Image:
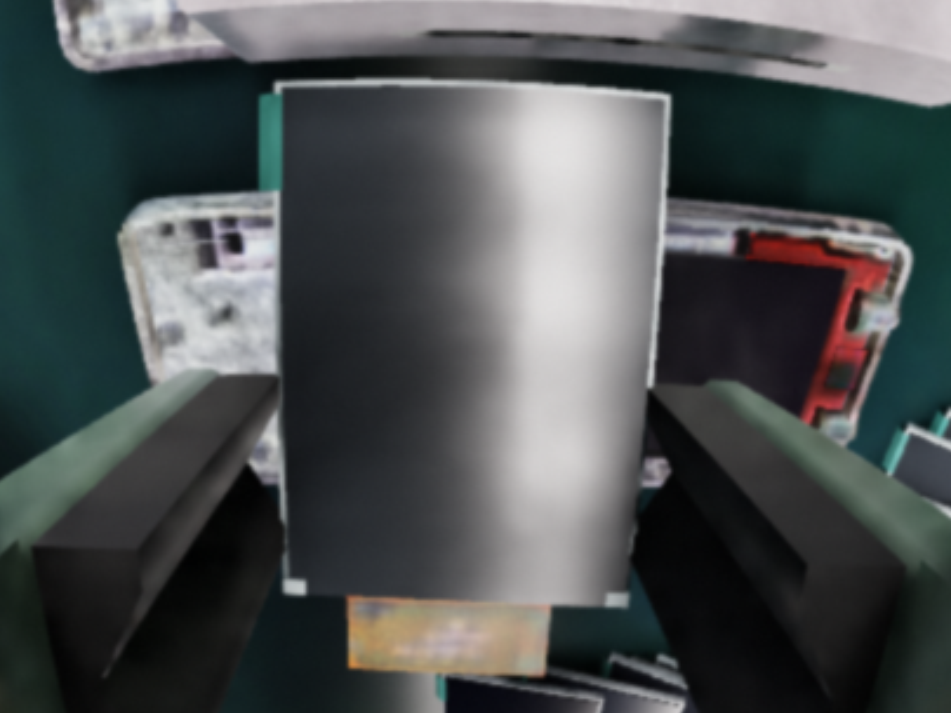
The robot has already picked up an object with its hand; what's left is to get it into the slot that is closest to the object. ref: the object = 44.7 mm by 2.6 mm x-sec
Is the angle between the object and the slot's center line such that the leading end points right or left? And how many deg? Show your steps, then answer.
Leading end at [463, 79]
50 mm back along its center line: [455, 516]
If it were straight, that would be at [460, 520]
The difference has a component of 5.8 px left
At about 8.48 px/mm, that's 5.8 / 8.48 = 0.7 mm
Its tail end leans asin(0.7 / 50) = 1° that way, so its leading end points right
=> 1° right
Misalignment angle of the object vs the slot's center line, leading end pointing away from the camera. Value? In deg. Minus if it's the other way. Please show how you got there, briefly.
If it were straight, the object would be seen about 80° from end-on
It's seen about 81° from end-on
Its tail end leans 81 - 80 = 1° away from the camera, so its leading end points towards the camera
=> -1
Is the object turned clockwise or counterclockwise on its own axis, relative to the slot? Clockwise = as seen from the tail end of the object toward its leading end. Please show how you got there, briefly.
Across its leading end, its midline runs from [258, 83] to [669, 90]
Matched to the slot, that would run from [257, 82] to [667, 91]
So it's rolled about 2° counterclockwise
=> counterclockwise
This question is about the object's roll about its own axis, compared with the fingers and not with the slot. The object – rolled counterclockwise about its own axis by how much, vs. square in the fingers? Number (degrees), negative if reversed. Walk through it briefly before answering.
Across its leading end, its midline runs from [258, 83] to [669, 90]
Square in the fingers, that would run from [257, 83] to [667, 91]
So it's rolled about 2° counterclockwise
=> 2
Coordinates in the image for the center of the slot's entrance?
[631, 41]
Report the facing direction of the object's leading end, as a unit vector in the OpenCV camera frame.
[0.01, -0.93, -0.36]
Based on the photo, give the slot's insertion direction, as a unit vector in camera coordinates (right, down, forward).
[0.00, -0.94, -0.34]
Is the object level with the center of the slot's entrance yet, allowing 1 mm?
no
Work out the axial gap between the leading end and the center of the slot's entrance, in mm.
4.6
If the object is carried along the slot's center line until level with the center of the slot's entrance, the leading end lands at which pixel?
[463, 38]
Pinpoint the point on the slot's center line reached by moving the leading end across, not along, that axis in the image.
[631, 82]
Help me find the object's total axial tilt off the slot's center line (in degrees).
1
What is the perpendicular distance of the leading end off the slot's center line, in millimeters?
17.9
